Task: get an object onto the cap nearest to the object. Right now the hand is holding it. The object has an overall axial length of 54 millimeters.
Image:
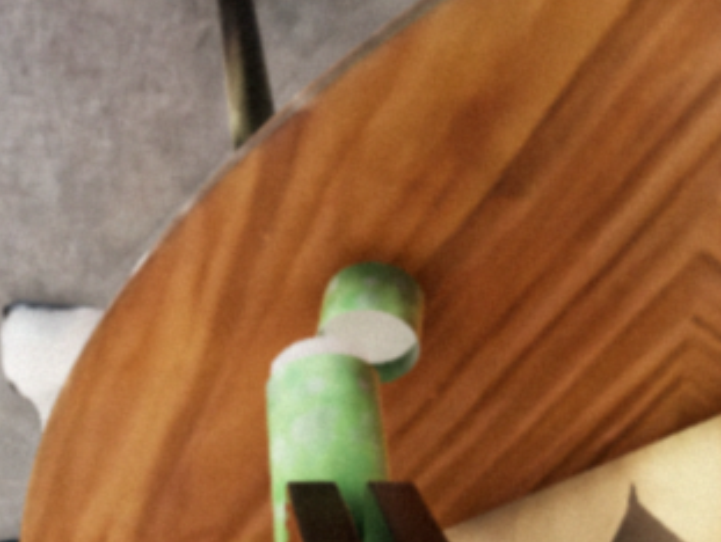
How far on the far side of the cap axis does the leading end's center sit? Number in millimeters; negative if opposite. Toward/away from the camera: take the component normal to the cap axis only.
-10
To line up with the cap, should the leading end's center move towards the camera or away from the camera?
Away
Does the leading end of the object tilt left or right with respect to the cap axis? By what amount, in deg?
12.6 deg left
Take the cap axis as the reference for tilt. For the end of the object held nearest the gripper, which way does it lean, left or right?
right
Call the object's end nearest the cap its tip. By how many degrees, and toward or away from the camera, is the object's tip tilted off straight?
10.0 degrees, toward the camera.
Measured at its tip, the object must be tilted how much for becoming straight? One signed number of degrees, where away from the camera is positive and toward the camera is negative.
+10.0°
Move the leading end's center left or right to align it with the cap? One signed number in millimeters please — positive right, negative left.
7
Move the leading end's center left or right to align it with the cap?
Right
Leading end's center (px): (319, 362)
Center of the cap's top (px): (369, 330)
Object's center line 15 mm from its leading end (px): (327, 441)
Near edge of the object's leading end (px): (325, 332)
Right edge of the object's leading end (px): (370, 360)
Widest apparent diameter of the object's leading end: 100 px
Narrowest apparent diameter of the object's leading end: 57 px
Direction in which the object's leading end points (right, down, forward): [-0.01, -0.86, 0.51]
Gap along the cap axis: 20 mm
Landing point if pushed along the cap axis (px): (334, 281)
